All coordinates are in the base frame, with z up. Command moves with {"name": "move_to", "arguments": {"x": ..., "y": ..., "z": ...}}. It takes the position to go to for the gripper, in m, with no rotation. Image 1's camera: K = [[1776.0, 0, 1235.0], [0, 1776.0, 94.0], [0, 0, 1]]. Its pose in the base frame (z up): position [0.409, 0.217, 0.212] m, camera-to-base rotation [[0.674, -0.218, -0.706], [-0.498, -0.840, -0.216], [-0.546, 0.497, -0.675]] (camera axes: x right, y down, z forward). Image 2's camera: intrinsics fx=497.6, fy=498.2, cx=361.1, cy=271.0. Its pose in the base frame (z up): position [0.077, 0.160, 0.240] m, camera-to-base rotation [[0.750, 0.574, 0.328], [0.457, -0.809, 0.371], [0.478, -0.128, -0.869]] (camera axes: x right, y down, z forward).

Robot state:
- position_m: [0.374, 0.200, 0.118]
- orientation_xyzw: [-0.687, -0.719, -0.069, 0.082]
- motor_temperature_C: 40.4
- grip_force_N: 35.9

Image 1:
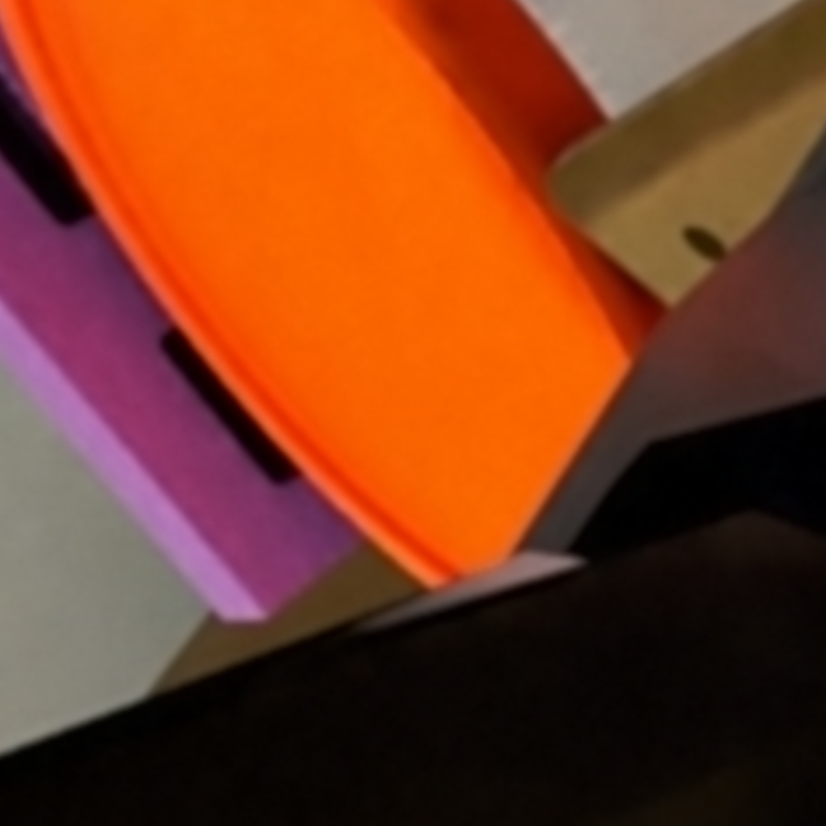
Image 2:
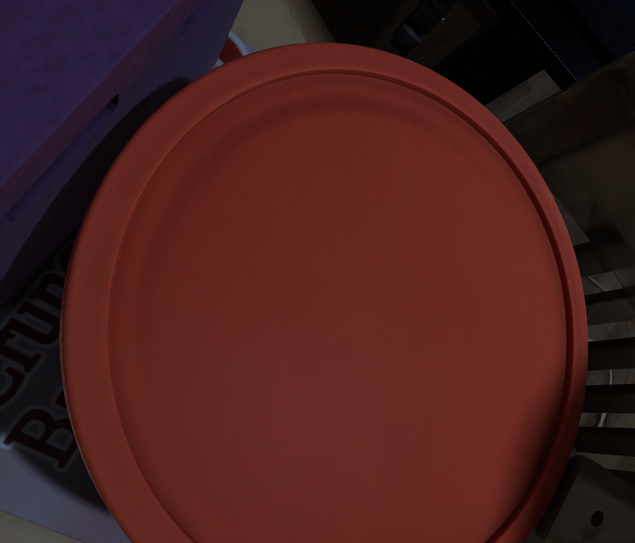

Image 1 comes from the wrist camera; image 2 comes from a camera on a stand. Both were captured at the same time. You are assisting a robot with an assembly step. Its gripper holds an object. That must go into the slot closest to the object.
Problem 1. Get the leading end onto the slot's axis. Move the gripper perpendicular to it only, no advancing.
{"name": "move_to", "arguments": {"x": 0.374, "y": 0.200, "z": 0.118}}
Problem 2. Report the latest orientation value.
[-0.687, -0.719, -0.069, 0.082]
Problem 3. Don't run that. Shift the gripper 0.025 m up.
{"name": "move_to", "arguments": {"x": 0.374, "y": 0.200, "z": 0.143}}
